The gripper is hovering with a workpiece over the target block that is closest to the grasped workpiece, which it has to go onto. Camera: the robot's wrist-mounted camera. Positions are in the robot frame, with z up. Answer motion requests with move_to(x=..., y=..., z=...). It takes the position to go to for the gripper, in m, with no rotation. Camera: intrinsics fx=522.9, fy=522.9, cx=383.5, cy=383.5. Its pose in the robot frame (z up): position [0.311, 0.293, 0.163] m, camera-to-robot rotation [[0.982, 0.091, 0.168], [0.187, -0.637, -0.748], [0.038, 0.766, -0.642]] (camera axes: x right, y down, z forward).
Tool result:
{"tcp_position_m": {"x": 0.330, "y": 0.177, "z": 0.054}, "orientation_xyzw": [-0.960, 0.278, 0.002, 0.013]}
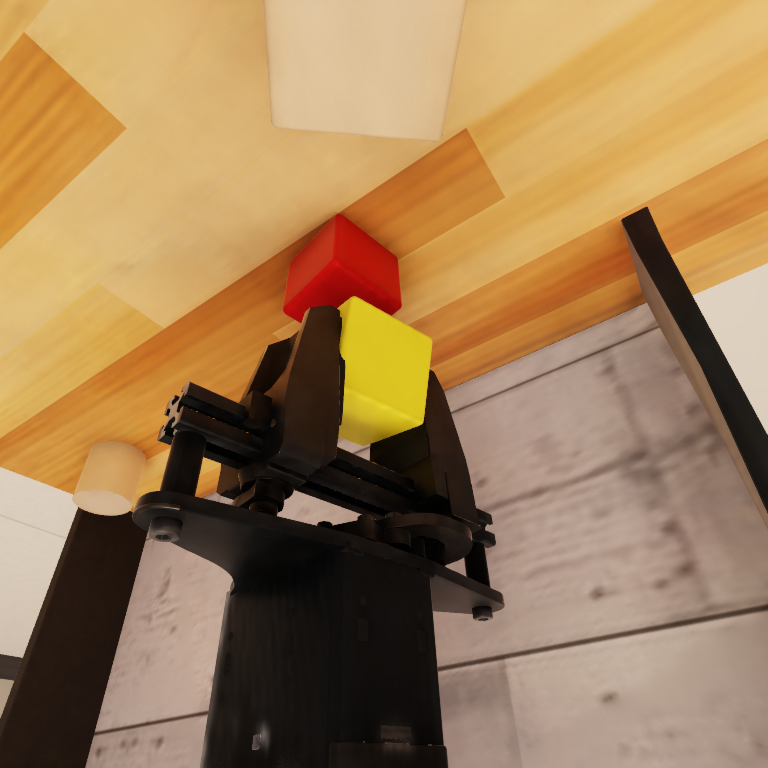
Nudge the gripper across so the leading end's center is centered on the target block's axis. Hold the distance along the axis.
move_to(x=0.323, y=0.170, z=0.054)
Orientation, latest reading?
[-0.960, 0.278, 0.002, 0.013]
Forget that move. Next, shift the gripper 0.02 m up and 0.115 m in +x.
move_to(x=0.445, y=0.177, z=0.074)
